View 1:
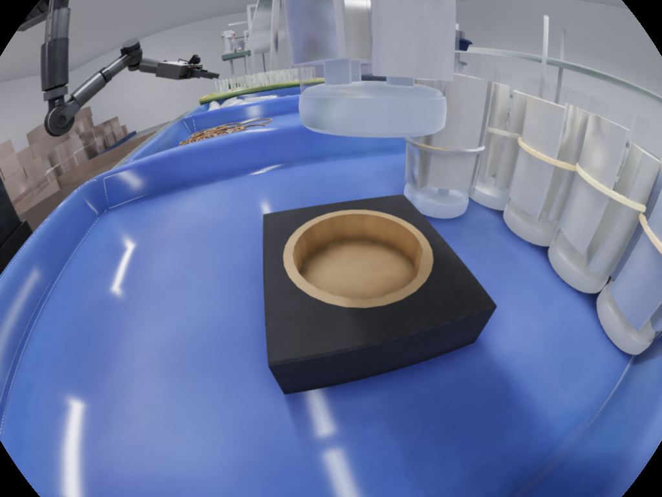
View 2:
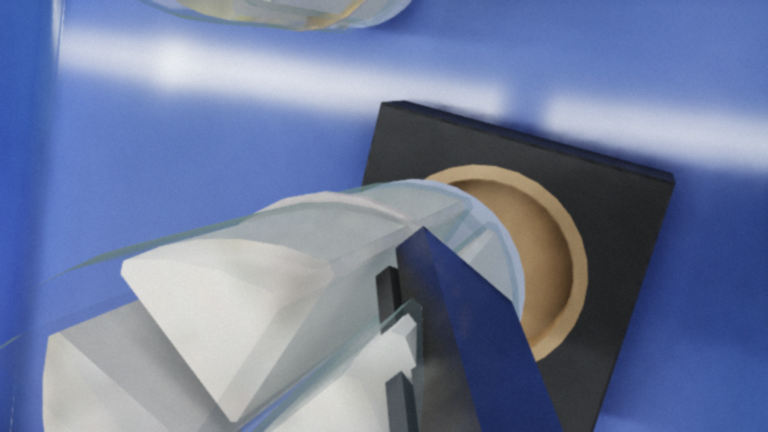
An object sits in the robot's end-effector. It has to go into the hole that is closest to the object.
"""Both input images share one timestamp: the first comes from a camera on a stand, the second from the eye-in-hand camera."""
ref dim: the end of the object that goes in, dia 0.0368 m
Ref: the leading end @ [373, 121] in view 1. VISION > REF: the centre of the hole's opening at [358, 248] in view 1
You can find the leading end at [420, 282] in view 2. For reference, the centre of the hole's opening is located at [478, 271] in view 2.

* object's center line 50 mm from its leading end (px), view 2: [302, 384]
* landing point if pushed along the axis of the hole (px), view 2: [464, 243]

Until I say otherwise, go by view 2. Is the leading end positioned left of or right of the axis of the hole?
left

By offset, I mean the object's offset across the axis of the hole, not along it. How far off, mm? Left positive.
3.0 mm

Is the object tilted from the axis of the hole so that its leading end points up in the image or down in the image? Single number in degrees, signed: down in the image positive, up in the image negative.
-0.2
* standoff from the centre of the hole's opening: 36.7 mm

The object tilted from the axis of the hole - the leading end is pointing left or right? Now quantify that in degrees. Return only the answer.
right, 0.9 deg

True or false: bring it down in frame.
True
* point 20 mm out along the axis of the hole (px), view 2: [458, 294]
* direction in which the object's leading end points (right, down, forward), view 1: [0.06, 0.79, 0.62]
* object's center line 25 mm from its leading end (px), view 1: [370, 26]
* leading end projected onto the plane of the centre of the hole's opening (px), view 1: [369, 237]
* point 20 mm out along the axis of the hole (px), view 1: [359, 188]
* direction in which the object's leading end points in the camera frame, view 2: [0.32, -0.16, 0.94]
